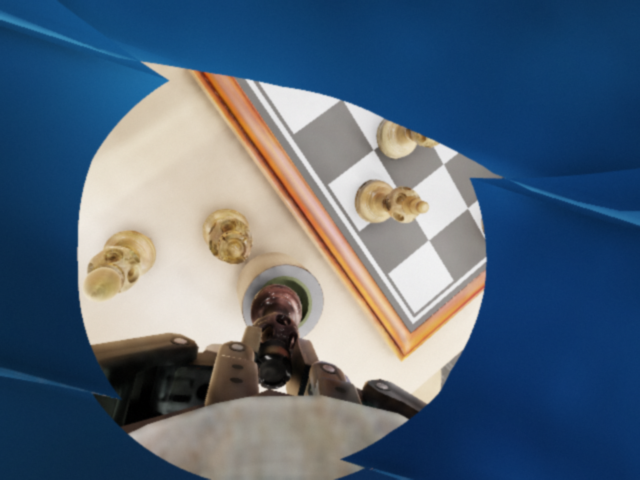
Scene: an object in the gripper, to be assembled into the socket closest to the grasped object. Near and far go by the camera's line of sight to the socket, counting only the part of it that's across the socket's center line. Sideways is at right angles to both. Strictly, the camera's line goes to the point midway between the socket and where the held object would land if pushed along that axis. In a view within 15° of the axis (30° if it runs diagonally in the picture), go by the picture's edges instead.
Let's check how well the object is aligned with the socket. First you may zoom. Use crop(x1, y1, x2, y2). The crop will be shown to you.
crop(180, 230, 360, 410)
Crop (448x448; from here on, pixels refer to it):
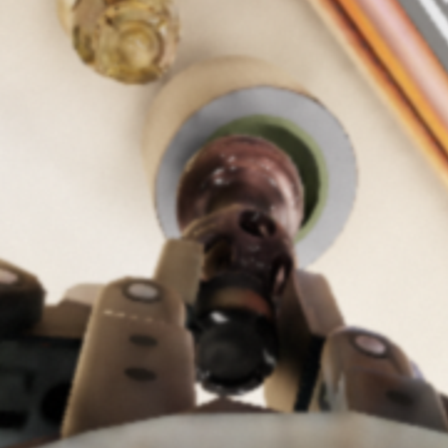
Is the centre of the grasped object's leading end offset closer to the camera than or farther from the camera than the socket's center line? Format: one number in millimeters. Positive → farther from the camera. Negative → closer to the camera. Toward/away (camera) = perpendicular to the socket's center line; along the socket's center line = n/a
-2.9
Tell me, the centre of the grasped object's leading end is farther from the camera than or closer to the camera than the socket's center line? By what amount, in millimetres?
closer, 2.9 mm
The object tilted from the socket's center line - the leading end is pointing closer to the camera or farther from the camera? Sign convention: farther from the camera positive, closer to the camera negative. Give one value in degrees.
6
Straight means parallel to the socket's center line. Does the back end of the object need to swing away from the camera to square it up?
Yes
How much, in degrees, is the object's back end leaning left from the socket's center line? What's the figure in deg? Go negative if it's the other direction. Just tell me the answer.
9
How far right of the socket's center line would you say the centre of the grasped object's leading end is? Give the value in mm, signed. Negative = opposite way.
-4.8
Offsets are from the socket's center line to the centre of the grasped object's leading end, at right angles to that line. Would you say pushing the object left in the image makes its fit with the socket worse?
Yes
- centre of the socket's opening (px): (259, 187)
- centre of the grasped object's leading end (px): (240, 195)
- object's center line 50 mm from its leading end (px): (237, 278)
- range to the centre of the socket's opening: 24.7 cm
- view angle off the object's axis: 18 deg
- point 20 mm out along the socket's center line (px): (276, 214)
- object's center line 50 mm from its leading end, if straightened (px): (286, 278)
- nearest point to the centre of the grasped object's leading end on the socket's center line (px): (263, 194)
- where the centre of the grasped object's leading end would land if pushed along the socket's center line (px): (236, 188)
